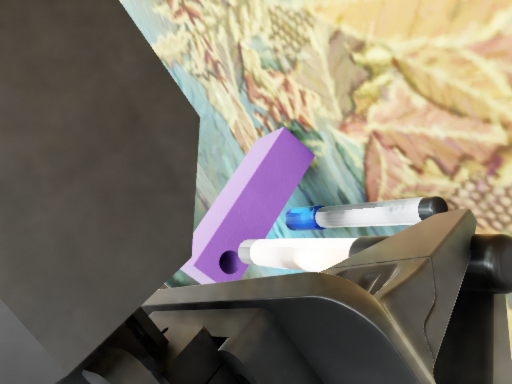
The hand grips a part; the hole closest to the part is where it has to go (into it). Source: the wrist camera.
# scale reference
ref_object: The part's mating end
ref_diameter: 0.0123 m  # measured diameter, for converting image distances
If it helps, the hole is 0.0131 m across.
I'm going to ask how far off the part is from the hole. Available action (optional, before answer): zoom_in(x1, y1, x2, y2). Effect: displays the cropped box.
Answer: zoom_in(160, 180, 290, 310)
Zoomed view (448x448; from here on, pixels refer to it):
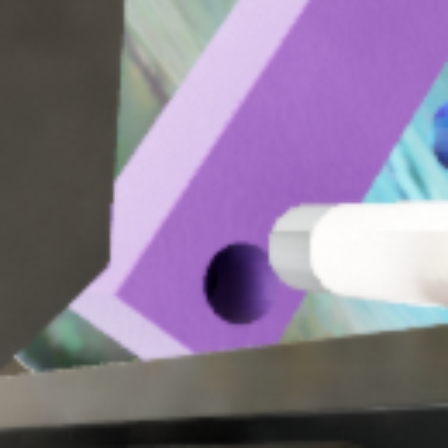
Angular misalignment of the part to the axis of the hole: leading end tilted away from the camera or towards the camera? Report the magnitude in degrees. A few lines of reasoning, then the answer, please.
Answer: Leading end at (301, 247)
30 mm back along its center line: (406, 252)
If it were straight, that would be at (407, 248)
The difference has a component of 1.1 px towards the camera
At about 6.99 px/mm, that's 1.1 / 6.99 = 0.2 mm
Its back end leans asin(0.2 / 30) = 0° that way
=> 0°
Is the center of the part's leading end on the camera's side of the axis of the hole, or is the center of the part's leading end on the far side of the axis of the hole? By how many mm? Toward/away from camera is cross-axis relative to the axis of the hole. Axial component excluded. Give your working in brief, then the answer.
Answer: Leading end at (301, 247), hole at (241, 283)
Gap along the axis ≈ 32.5 mm
Pushed straight in, it lands at (211, 246)
Its miss has a component of 31.4 px towards the camera
Scale that way ≈ 5.71 px/mm
Offset = 31.4 / 5.71 = 5.5 mm
=> camera's side, 5.5 mm
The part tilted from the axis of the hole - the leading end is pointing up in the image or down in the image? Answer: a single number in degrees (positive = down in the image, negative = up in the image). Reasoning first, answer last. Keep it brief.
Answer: Leading end at (301, 247)
30 mm back along its center line: (406, 252)
If it were straight, that would be at (407, 248)
The difference has a component of 4.1 px down in the image
At about 8.14 px/mm, that's 4.1 / 8.14 = 0.5 mm
Its back end leans asin(0.5 / 30) = 1° that way, so its leading end points up in the image
=> -1
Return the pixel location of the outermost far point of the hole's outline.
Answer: (278, 284)
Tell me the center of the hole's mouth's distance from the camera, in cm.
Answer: 24.8 cm
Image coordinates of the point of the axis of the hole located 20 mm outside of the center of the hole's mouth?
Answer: (295, 286)
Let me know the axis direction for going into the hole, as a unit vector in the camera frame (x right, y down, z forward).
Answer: [-0.46, 0.12, 0.88]
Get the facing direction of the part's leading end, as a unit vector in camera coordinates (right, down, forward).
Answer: [-0.45, 0.10, 0.89]
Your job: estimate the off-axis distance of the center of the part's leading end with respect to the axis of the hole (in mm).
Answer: 7.9 mm
